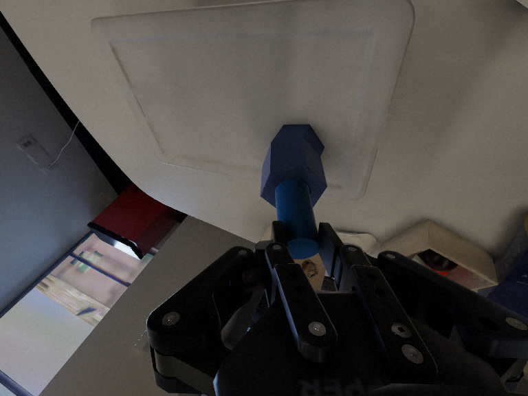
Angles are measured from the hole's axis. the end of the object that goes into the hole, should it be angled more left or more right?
right
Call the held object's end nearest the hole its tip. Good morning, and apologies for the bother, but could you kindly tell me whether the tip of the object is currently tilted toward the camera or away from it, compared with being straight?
Toward
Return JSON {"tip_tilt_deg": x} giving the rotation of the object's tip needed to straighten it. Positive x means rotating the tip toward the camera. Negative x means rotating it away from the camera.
{"tip_tilt_deg": -2.0}
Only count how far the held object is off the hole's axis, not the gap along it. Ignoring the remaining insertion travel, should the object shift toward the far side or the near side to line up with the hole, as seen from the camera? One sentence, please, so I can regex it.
It should shift toward the far side.
